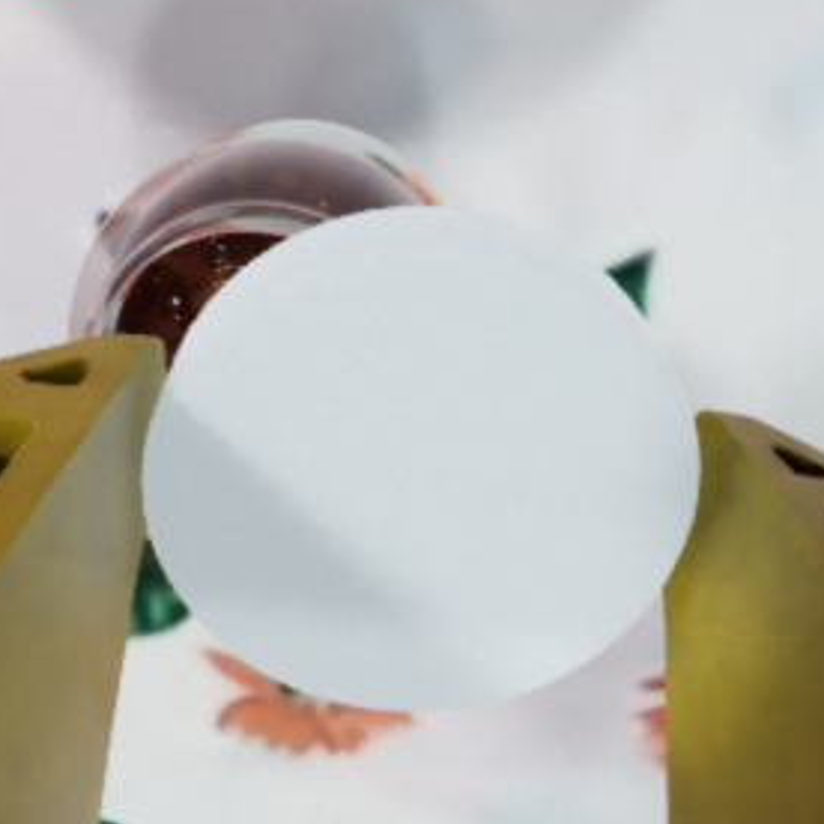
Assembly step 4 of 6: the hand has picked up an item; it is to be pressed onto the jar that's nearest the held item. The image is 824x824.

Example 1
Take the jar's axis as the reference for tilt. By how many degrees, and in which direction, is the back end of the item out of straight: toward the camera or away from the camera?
5°, away from the camera

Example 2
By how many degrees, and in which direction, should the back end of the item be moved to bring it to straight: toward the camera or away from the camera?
5°, toward the camera

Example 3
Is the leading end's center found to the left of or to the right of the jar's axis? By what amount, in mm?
right, 21 mm

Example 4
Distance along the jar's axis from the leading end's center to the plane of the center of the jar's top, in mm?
25 mm

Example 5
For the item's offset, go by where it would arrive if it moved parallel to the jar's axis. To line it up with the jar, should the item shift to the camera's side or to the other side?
the other side

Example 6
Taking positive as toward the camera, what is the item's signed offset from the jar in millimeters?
+8 mm

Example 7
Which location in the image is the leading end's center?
(420, 461)

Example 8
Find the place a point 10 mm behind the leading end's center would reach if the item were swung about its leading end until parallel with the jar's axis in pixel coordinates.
(423, 508)

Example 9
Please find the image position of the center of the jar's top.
(250, 402)

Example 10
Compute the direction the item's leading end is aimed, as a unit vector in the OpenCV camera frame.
[-0.08, -0.52, 0.85]

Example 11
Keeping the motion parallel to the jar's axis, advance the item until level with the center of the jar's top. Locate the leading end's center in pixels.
(414, 376)

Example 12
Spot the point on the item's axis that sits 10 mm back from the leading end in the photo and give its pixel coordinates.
(424, 516)

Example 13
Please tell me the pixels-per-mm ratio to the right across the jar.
7.2

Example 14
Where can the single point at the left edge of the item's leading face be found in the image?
(160, 422)
